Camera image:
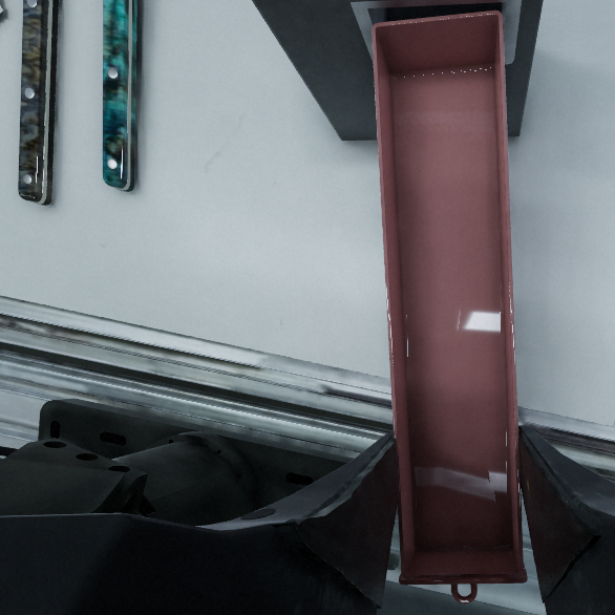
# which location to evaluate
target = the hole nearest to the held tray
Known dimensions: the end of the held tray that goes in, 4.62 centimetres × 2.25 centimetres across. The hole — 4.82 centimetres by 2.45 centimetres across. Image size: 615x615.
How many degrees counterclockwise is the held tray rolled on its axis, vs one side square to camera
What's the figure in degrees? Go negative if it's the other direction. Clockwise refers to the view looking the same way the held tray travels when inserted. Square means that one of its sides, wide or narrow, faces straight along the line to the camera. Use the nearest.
3

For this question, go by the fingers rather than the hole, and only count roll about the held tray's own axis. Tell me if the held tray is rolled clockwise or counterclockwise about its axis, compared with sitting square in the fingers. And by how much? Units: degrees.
1° counterclockwise

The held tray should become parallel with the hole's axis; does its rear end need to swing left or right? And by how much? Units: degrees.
3° left

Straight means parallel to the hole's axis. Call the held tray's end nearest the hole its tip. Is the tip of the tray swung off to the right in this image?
No.

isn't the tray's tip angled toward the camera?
no

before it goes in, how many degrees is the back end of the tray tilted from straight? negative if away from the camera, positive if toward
+4°

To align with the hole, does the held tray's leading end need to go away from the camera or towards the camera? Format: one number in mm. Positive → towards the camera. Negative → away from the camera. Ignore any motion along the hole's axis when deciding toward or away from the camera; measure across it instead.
0

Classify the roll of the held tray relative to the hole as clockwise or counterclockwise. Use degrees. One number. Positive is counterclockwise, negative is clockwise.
-1

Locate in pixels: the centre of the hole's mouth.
(439, 36)

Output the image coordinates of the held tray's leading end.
(439, 44)

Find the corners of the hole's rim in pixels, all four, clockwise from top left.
(367, 8), (506, 2), (502, 59), (385, 63)

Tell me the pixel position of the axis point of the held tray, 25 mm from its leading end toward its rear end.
(442, 113)

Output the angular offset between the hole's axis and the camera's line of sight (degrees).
52

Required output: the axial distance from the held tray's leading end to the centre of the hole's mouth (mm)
3

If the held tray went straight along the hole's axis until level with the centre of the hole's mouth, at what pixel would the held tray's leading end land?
(439, 36)

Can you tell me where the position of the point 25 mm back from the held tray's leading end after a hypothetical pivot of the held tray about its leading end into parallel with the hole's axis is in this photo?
(438, 116)
